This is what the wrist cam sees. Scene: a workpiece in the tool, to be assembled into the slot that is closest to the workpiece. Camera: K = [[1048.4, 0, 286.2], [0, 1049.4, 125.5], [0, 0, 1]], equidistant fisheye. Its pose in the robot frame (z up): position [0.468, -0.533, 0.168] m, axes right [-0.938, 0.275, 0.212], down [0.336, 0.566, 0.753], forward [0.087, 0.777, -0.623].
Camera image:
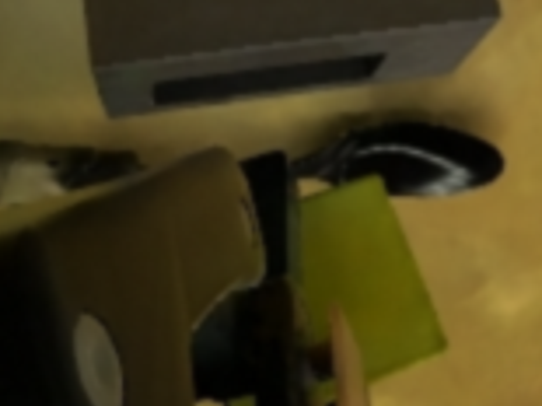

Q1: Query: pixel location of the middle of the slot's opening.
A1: (267, 80)
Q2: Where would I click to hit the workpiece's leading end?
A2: (275, 210)
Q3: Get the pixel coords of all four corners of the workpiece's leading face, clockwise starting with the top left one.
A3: (168, 246), (376, 165), (375, 176), (182, 251)
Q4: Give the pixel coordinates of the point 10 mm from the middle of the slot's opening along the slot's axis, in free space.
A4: (277, 145)
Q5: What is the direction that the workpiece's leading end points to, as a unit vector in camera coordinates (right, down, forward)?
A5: [-0.35, -0.91, 0.19]
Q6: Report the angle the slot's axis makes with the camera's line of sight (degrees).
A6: 75°
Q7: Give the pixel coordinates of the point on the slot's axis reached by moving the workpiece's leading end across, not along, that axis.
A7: (287, 205)
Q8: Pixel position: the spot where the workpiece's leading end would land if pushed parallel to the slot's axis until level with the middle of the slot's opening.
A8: (256, 87)
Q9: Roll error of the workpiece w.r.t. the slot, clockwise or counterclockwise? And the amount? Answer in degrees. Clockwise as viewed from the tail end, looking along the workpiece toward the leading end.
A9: counterclockwise, 10°
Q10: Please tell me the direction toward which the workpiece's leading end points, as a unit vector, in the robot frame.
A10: [0.04, -0.46, -0.89]
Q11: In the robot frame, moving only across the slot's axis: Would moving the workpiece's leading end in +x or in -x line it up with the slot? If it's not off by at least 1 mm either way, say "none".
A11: -x
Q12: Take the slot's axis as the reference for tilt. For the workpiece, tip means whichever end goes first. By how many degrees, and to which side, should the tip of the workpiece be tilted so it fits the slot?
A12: 12° to the right
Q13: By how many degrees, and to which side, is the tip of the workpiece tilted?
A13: 12° to the left
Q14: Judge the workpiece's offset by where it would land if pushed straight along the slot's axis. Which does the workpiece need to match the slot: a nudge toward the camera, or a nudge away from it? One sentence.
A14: It needs a nudge toward the camera.
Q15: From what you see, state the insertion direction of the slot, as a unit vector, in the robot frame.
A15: [-0.16, -0.43, -0.89]
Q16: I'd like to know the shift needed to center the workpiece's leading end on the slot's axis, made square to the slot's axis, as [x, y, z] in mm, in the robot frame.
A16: [-2.2, -2.5, 1.6]
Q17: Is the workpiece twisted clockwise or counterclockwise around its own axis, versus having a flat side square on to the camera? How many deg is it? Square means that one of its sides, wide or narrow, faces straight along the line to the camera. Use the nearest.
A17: counterclockwise, 3°
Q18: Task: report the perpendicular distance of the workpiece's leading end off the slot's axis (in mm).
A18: 4 mm
